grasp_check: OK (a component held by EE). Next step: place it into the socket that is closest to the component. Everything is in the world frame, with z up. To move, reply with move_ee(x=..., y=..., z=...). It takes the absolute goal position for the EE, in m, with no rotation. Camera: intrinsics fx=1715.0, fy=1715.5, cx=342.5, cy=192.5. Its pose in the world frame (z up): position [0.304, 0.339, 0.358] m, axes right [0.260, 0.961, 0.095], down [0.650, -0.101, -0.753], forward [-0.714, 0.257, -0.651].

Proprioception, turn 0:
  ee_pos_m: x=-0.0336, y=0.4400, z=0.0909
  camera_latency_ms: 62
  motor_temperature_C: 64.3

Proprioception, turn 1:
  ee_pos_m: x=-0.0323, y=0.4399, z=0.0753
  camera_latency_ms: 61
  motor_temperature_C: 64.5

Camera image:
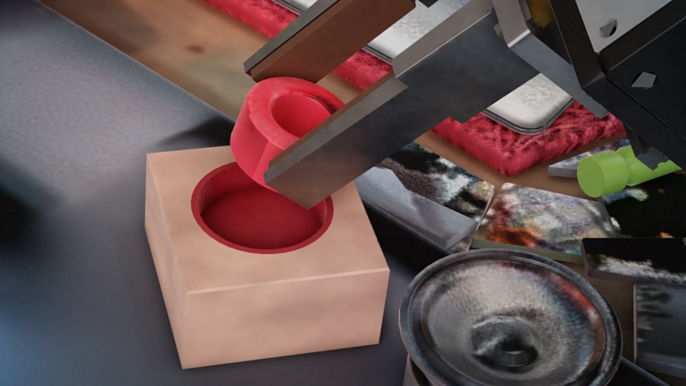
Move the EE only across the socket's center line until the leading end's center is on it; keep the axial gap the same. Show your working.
Now at x=-0.0323, y=0.4399, z=0.0753
Move by x=0.0097, y=-0.0078, z=0.0000
x: -0.0323 + 0.0097 = -0.0226
y: 0.4399 - 0.0078 = 0.4321
z: 0.0753 + 0.0000 = 0.0753
Final answer: move_ee(x=-0.0226, y=0.4321, z=0.0753)
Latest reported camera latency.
61 ms
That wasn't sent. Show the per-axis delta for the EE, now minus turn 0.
x=0.0013, y=-0.0001, z=-0.0156
